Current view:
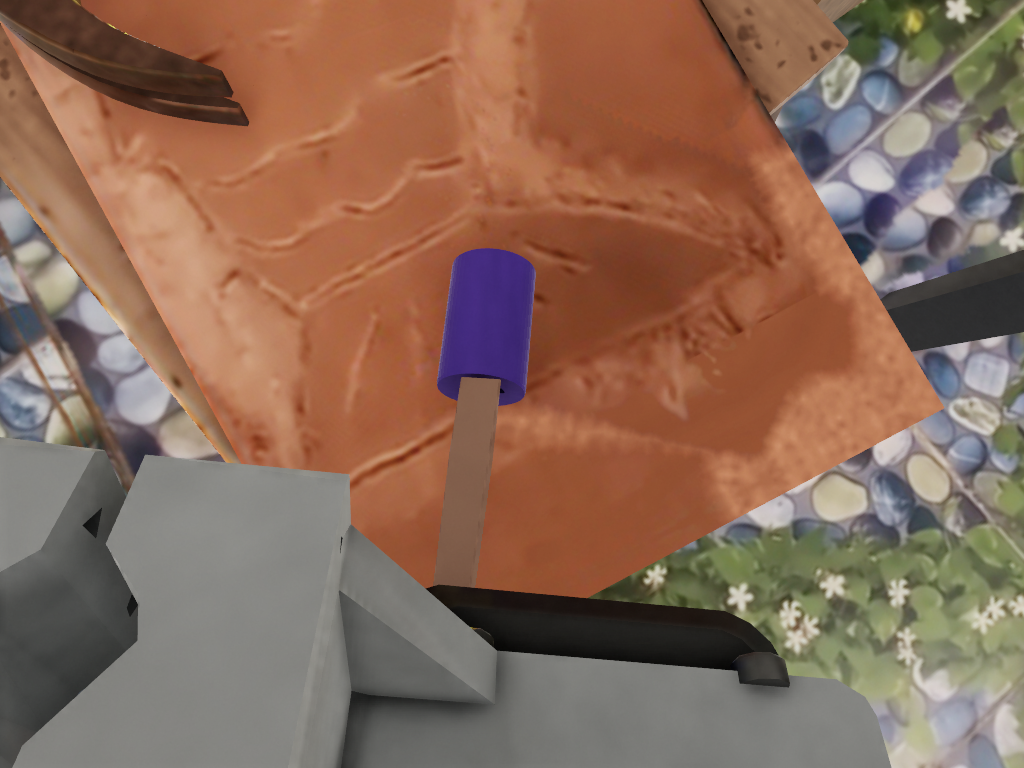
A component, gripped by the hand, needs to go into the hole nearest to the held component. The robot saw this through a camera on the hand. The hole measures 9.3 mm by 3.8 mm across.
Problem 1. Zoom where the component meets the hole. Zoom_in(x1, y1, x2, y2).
zoom_in(370, 330, 590, 550)
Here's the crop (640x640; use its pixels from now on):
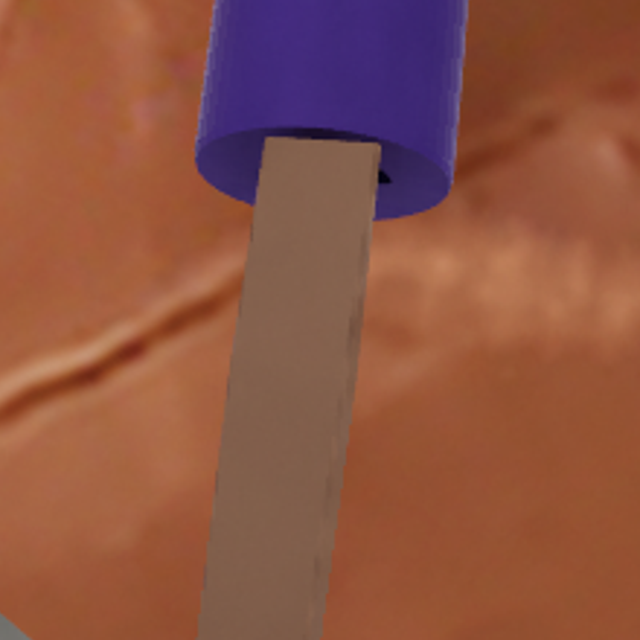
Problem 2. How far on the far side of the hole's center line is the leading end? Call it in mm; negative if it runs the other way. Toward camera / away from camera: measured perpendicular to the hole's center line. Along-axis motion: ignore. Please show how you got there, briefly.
Leading end at (322,141), hole at (322,176)
Gap along the axis ≈ 0.7 mm
Pushed straight in, it lands at (323,131)
Its miss has a component of 45.1 px towards the camera
Scale that way ≈ 5.42 px/mm
Offset = 45.1 / 5.42 = 8.3 mm
=> -8.3
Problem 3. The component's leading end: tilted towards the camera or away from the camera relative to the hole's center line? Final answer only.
Towards
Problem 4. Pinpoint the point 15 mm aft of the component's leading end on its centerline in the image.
(293,368)
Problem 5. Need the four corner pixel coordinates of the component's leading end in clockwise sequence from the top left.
(263,136), (379,143), (382,146), (267,139)
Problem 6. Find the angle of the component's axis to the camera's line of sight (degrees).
78
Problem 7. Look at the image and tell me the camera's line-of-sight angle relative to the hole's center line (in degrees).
69
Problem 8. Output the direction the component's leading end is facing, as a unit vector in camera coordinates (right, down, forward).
[0.12, -0.97, 0.20]
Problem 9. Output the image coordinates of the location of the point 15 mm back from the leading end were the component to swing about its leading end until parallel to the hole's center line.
(298,361)
